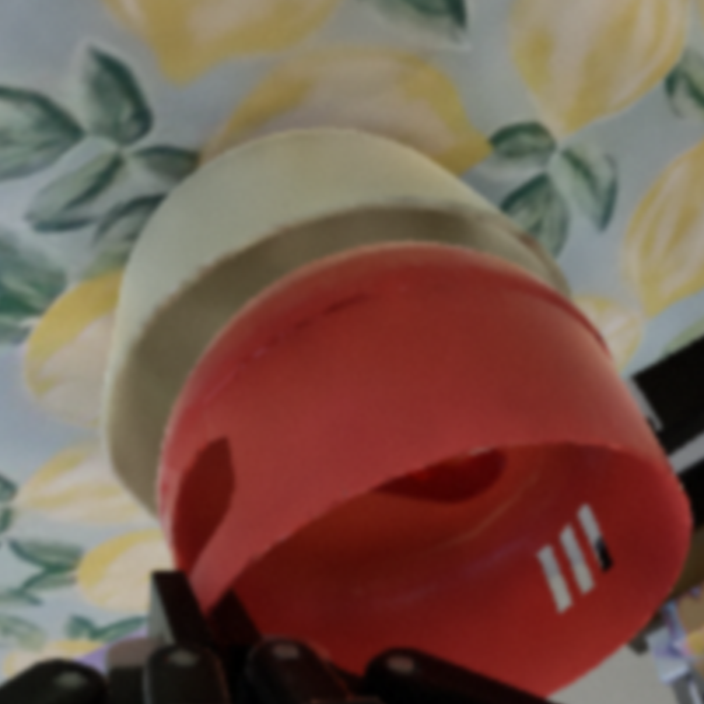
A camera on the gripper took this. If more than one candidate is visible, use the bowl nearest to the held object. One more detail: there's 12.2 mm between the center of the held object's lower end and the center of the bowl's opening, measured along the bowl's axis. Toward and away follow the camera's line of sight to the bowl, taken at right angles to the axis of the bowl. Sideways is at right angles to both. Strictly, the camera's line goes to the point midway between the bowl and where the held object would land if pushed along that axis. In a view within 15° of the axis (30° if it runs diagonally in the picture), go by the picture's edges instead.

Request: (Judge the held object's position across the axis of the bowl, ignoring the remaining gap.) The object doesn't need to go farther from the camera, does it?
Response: Yes, it does.
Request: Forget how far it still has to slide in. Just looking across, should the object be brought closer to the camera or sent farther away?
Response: farther away
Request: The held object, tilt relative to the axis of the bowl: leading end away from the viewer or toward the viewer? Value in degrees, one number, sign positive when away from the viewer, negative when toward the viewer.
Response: 5
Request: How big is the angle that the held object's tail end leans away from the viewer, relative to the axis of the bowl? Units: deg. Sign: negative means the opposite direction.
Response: -5
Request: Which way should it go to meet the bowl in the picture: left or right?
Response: Left
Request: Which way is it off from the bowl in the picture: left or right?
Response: Right
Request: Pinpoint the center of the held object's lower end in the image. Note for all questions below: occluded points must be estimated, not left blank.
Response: (373, 412)
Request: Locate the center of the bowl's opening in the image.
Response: (353, 412)
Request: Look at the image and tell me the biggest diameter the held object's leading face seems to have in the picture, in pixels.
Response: 387
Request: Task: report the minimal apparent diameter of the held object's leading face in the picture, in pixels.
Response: 281
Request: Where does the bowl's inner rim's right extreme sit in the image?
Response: (570, 328)
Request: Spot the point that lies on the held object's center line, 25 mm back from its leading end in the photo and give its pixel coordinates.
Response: (400, 482)
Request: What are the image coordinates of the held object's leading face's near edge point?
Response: (311, 257)
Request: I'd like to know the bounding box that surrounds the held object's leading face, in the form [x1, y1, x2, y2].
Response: [179, 239, 551, 538]
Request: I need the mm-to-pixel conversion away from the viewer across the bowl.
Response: 2.2
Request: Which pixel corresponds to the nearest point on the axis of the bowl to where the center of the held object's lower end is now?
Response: (365, 445)
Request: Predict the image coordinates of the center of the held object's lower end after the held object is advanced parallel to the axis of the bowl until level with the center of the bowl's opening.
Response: (360, 379)
